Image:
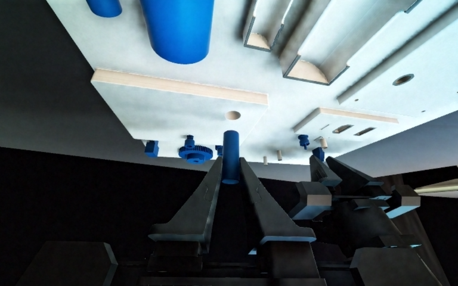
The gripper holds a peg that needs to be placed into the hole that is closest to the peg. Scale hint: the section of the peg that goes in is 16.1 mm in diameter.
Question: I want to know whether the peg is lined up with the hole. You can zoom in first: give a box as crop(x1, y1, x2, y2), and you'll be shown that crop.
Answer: crop(160, 70, 280, 190)
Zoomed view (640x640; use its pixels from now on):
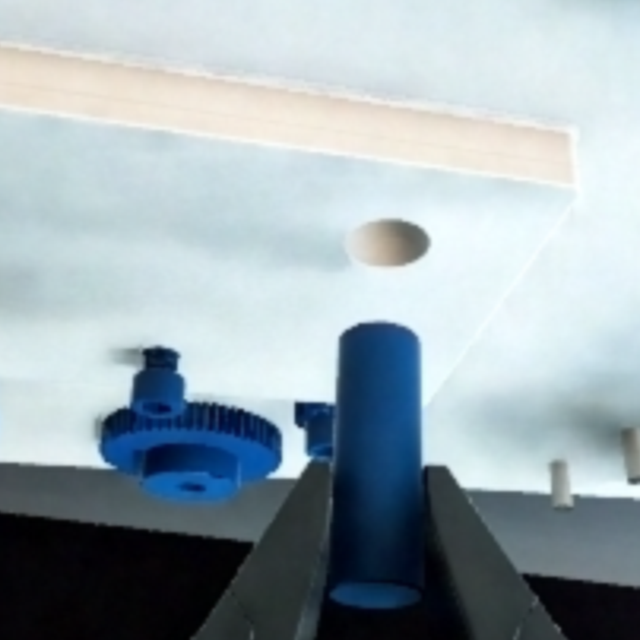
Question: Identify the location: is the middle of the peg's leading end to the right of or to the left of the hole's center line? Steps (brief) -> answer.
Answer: Leading end at (379, 342), hole at (387, 245)
Gap along the axis ≈ 19.5 mm
Pushed straight in, it lands at (377, 257)
Its miss has a component of 10.4 px to the left
Scale that way ≈ 4.98 px/mm
Offset = 10.4 / 4.98 = 2.1 mm
Answer: left
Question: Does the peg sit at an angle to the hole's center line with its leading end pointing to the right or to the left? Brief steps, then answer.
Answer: Leading end at (379, 342)
30 mm back along its center line: (376, 486)
If it were straight, that would be at (382, 491)
The difference has a component of 5.3 px to the left
At about 5.64 px/mm, that's 5.3 / 5.64 = 0.9 mm
Its back end leans asin(0.9 / 30) = 2° that way, so its leading end points to the right
Answer: right
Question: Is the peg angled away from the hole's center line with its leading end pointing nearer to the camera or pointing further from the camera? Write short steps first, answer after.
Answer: If it were straight, the peg would be seen about 63° from end-on
It's seen about 58° from end-on
Its back end leans 63 - 58 = 5° nearer to the camera, so its leading end points further from the camera
Answer: further
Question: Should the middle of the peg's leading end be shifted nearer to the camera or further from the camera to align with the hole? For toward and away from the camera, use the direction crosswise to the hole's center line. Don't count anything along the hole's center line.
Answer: nearer
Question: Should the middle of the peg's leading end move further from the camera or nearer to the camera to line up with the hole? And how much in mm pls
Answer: nearer, 4.2 mm
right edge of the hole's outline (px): (430, 244)
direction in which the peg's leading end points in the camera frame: [0.02, -0.87, 0.49]
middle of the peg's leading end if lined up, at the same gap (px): (389, 331)
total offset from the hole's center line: 4.7 mm
